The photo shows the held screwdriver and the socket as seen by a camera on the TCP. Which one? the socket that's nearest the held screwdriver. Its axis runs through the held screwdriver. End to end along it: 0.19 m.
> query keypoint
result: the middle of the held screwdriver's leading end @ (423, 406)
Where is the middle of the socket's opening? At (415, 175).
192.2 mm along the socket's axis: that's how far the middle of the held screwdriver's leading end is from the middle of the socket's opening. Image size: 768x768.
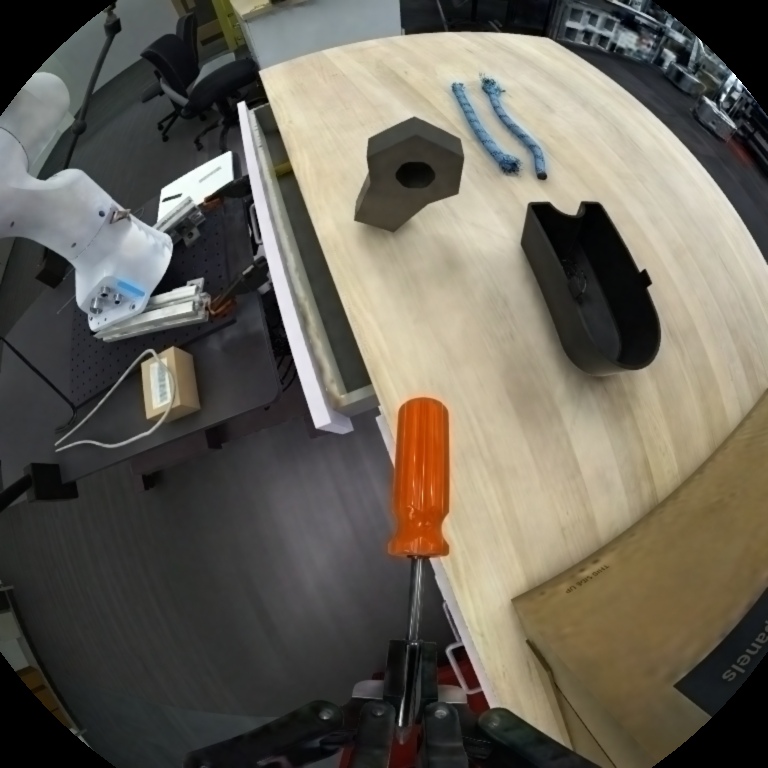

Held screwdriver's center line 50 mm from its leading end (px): (421, 489)
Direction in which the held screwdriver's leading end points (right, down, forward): [0.08, -0.83, 0.56]
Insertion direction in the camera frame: [0.03, -0.98, 0.19]
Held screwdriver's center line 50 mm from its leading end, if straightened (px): (421, 491)
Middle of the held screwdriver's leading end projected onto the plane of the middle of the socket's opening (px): (418, 172)

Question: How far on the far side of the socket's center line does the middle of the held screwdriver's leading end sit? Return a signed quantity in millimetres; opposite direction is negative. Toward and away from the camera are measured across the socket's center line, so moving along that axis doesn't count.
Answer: -3.6

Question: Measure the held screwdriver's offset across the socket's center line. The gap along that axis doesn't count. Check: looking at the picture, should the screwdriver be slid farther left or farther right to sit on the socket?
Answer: Farther left

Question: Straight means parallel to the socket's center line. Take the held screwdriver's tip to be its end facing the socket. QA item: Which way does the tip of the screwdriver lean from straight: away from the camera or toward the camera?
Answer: The tip leans 23° away from the camera.

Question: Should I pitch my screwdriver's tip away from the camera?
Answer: No.

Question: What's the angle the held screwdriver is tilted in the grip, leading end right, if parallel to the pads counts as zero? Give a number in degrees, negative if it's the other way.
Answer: -1

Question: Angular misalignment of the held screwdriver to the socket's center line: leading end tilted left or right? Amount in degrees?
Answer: Right, 1°
